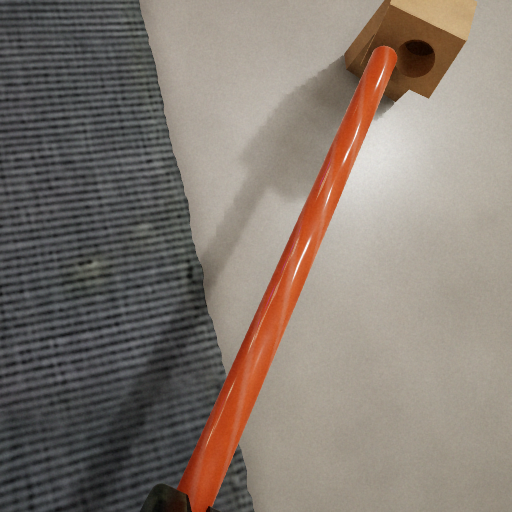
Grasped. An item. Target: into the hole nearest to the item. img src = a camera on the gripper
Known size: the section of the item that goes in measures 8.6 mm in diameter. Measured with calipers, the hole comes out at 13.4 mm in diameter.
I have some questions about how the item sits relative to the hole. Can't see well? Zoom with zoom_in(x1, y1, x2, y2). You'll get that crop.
zoom_in(310, 0, 480, 170)
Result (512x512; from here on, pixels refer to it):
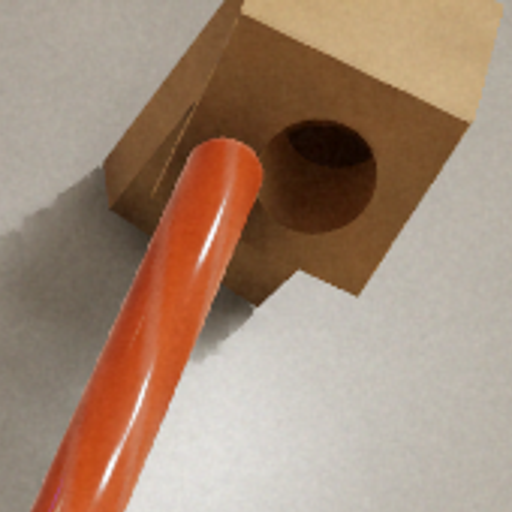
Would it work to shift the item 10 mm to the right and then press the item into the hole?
Not yet. Swing the item's back end 13.3° toward the viewer, pivoting on its leading end. Then make that move, and guide it straight in.
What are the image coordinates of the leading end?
(225, 169)
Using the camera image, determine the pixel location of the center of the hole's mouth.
(315, 178)
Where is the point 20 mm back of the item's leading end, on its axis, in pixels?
(171, 293)
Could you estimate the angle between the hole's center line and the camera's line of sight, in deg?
26.8
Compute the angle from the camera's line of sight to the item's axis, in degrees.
40.7
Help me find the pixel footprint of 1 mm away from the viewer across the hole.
8.8
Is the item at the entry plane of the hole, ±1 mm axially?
no
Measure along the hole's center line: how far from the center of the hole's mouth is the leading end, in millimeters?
5 mm
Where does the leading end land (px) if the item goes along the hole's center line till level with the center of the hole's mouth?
(235, 147)
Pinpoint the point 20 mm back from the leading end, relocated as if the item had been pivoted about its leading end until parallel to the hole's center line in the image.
(184, 258)
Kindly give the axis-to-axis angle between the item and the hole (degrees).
13.3
